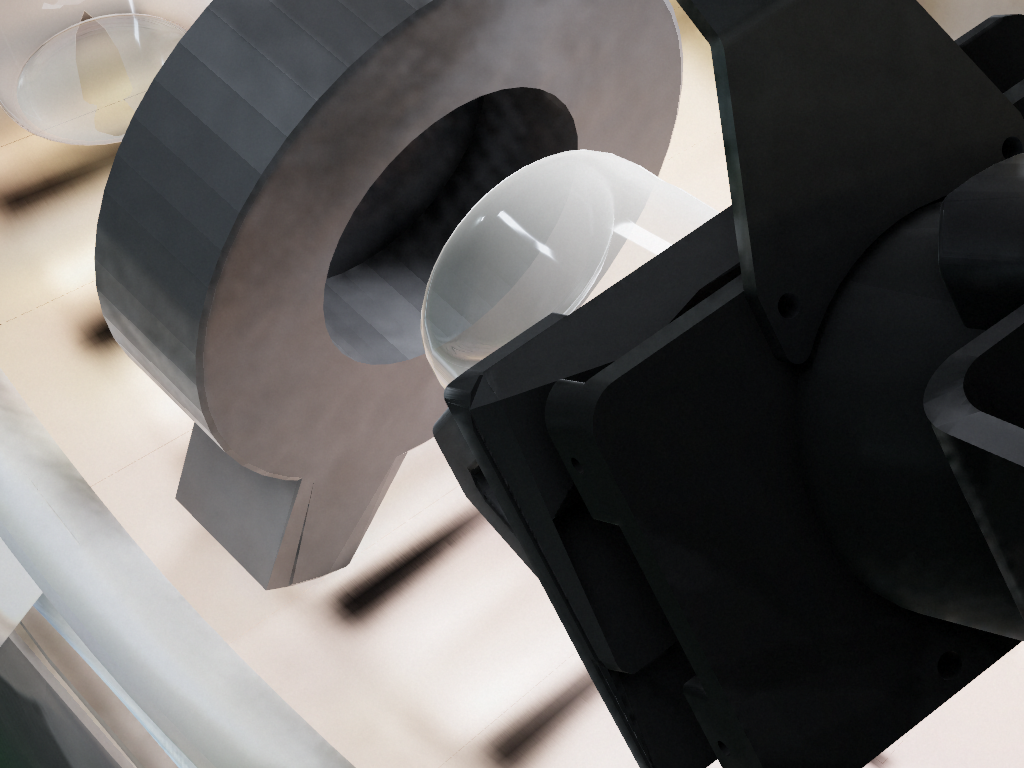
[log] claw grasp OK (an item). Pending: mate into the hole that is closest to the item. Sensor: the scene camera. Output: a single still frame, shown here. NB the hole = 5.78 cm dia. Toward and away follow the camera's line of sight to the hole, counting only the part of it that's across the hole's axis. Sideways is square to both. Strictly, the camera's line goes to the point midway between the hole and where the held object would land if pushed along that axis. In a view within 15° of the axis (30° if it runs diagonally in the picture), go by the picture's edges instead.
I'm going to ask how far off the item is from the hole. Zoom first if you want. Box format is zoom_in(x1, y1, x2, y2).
zoom_in(190, 0, 820, 630)
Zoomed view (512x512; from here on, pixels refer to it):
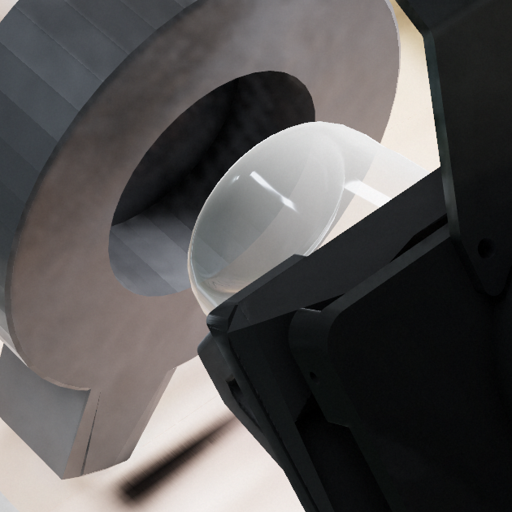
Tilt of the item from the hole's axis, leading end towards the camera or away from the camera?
Away
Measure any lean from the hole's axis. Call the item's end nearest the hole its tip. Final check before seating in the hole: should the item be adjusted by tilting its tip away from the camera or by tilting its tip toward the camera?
It should be adjusted by tilting its tip 5° toward the camera.
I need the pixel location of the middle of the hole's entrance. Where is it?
[214, 186]
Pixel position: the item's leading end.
[270, 212]
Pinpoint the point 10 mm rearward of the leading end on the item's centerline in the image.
[300, 238]
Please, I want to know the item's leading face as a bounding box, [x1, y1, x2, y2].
[183, 118, 354, 303]
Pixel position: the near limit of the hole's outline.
[157, 138]
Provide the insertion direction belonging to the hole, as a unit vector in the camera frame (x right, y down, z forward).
[-0.66, -0.59, 0.47]
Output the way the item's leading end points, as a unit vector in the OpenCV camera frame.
[-0.62, -0.56, 0.54]
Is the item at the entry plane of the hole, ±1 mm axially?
No
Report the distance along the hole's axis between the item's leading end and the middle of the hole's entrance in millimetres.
14.9 mm
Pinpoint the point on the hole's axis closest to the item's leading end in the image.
[260, 226]
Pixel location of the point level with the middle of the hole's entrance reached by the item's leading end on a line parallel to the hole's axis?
[224, 173]
